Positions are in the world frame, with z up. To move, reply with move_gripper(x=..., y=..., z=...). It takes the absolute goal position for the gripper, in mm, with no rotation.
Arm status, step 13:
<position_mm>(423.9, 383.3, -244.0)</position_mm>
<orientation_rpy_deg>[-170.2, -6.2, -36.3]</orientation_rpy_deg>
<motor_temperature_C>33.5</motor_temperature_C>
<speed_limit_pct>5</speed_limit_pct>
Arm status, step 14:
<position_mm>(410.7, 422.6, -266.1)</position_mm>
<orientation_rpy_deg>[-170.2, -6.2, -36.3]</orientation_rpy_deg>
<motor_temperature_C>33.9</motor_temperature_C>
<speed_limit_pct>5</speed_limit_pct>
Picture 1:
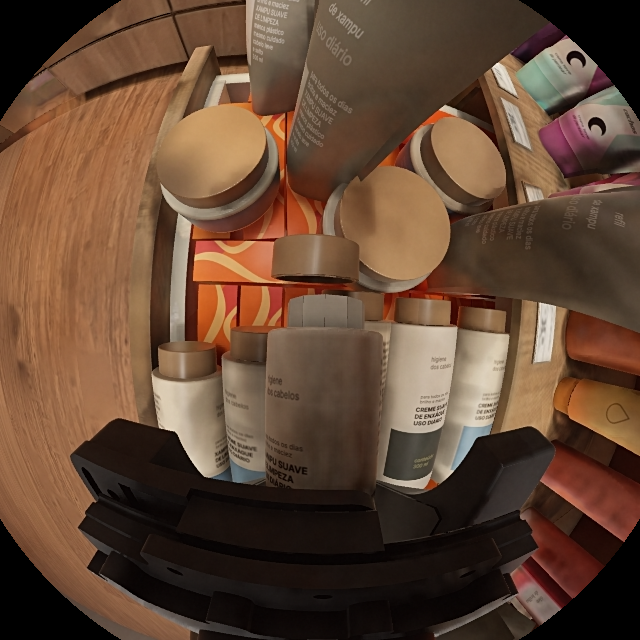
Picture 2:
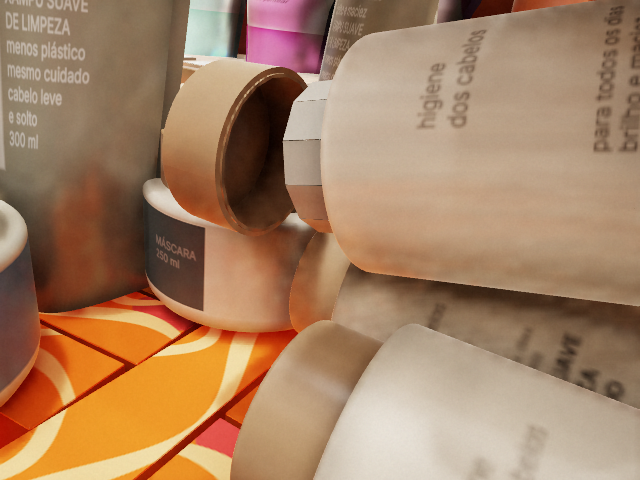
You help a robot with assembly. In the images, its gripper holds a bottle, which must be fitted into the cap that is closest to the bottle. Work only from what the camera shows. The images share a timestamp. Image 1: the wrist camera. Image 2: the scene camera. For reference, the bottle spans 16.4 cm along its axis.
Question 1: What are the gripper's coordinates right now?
(410.7, 422.6, -266.1)
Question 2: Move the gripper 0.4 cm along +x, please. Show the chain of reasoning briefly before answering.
Now at (410.7, 422.6, -266.1)
Move by (4.0, 0.0, 0.0)
x: 410.7 + 4.0 = 414.7
y: 422.6 + 0.0 = 422.6
z: -266.1 + 0.0 = -266.1
So: move_gripper(x=414.7, y=422.6, z=-266.1)
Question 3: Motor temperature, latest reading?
33.9 C
